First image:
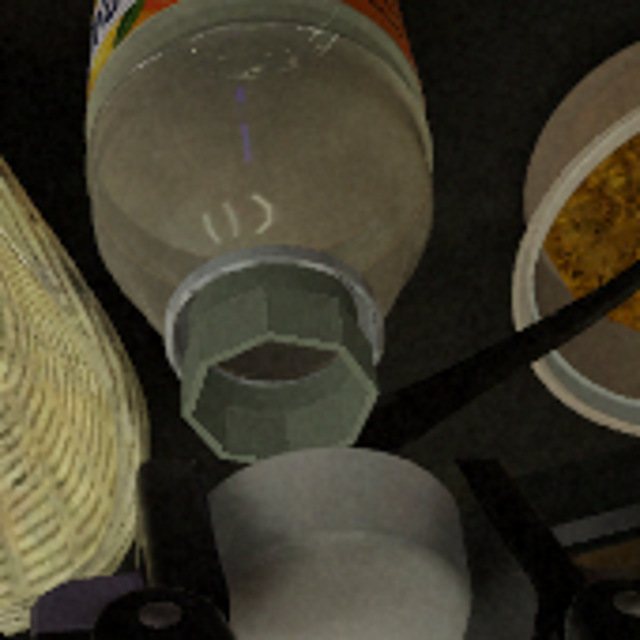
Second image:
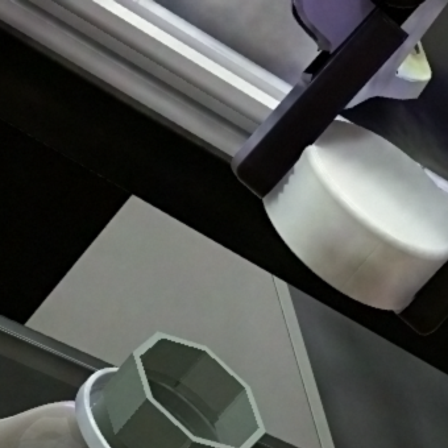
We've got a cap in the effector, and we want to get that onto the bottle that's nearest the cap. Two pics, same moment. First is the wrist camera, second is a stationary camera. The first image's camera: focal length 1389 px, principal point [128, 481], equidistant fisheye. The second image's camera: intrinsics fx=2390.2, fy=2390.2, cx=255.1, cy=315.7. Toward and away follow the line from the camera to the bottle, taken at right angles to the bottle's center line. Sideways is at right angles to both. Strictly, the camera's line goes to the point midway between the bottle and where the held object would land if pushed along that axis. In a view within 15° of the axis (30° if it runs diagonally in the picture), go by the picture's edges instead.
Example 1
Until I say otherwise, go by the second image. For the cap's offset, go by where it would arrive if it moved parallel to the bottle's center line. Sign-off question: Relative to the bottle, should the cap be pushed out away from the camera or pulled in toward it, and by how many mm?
In toward the camera, 12.2 mm
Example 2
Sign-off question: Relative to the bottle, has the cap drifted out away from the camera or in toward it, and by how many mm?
Out away from the camera, 12.2 mm
